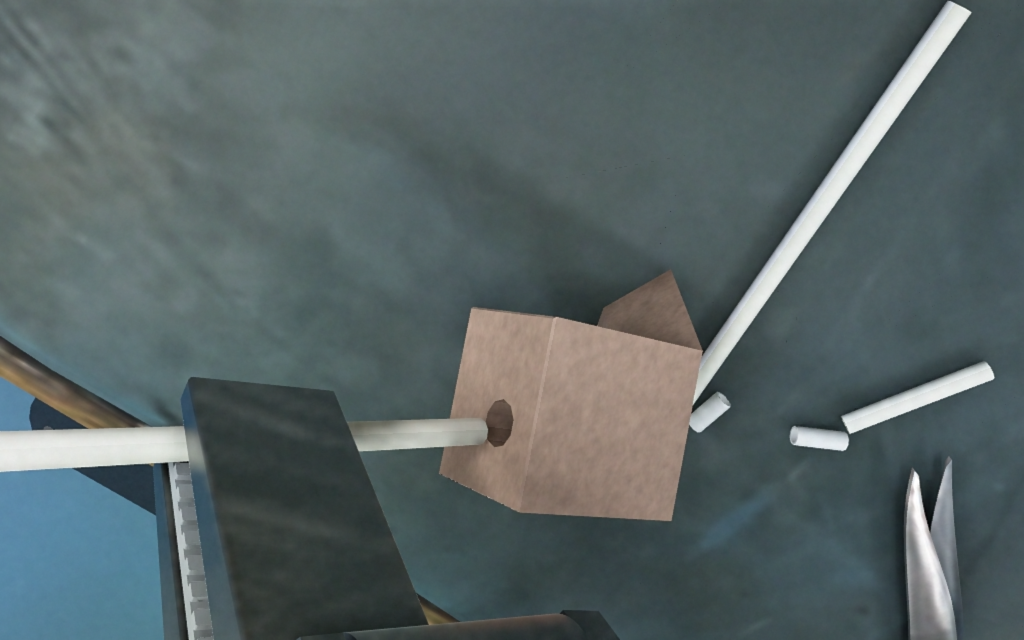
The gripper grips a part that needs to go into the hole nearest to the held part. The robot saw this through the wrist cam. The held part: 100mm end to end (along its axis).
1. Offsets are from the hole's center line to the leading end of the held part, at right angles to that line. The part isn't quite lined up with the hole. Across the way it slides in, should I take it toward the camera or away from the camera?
toward
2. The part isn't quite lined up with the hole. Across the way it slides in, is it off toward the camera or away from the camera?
away
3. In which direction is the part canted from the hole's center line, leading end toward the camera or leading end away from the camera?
away
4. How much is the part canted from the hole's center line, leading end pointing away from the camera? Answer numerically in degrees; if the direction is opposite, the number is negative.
7
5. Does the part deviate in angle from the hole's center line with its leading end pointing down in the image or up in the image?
up
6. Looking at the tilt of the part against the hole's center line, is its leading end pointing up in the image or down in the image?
up
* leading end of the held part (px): (479, 431)
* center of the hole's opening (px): (498, 423)
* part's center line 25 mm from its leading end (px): (371, 435)
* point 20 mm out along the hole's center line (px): (408, 411)
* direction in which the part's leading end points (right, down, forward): [0.74, 0.06, 0.67]
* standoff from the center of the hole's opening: 1 mm
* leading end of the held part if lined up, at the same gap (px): (493, 422)
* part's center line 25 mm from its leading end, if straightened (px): (364, 417)
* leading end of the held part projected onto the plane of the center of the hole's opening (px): (484, 431)
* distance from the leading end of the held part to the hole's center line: 5 mm
